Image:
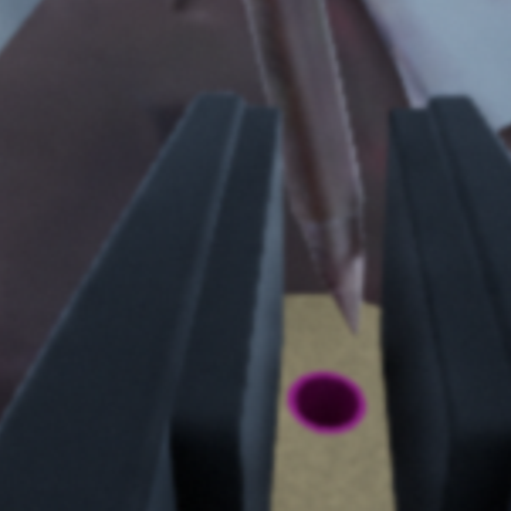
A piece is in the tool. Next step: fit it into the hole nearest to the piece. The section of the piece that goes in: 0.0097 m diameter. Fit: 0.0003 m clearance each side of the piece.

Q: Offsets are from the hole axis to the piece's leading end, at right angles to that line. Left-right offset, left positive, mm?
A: -2 mm
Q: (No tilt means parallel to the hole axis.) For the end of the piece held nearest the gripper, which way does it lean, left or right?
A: left
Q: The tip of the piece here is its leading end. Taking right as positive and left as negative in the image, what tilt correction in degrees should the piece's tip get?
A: -22°
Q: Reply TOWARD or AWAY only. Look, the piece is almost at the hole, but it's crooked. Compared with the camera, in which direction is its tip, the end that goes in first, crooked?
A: TOWARD
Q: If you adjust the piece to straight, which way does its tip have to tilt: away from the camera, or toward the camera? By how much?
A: Away from the camera, 13 degrees
